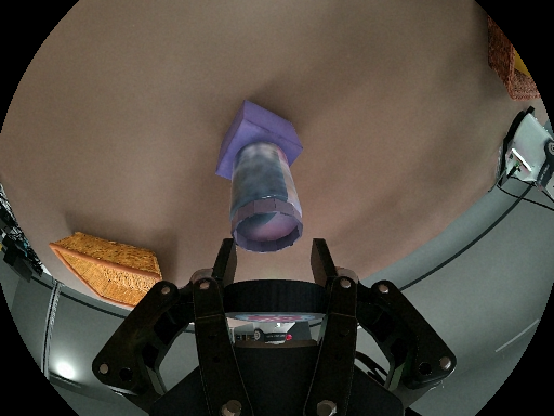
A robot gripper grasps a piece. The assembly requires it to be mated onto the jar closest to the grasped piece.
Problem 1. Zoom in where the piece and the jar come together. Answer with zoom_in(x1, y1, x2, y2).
zoom_in(170, 170, 350, 350)
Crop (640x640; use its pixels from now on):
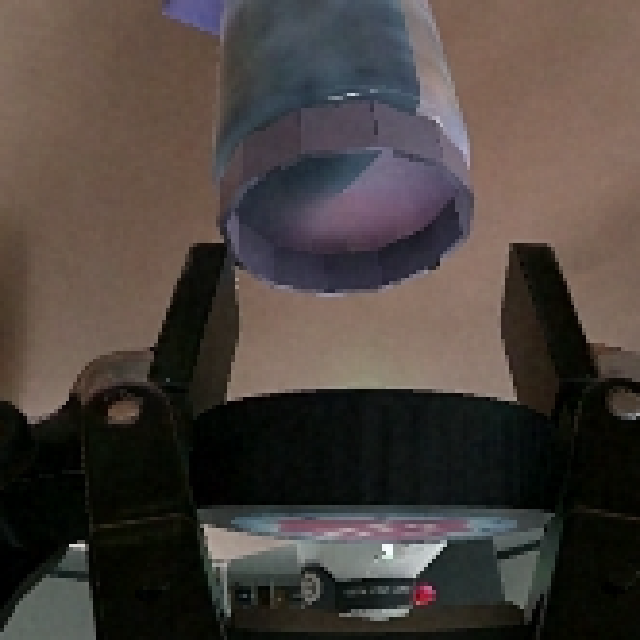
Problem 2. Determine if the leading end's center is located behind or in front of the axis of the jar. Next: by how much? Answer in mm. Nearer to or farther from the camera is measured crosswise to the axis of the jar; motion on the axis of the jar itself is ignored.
3 mm in front
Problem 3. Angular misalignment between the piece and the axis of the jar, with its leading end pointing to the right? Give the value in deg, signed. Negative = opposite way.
7
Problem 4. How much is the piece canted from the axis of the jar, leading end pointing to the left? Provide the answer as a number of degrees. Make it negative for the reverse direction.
-7
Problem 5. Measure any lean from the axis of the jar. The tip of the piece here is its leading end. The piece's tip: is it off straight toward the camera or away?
Toward, by 4°.
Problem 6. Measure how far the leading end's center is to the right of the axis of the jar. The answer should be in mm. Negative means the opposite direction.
0
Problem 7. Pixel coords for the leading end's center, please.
(374, 439)
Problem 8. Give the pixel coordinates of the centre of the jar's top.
(349, 231)
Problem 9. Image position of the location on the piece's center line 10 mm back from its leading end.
(373, 506)
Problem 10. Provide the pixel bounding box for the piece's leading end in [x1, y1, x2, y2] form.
[193, 387, 555, 471]
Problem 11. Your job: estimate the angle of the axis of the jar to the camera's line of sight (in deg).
55
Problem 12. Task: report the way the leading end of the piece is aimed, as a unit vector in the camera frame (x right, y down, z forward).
[0.00, -0.79, 0.61]
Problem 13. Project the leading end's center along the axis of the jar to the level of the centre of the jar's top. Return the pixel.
(348, 223)
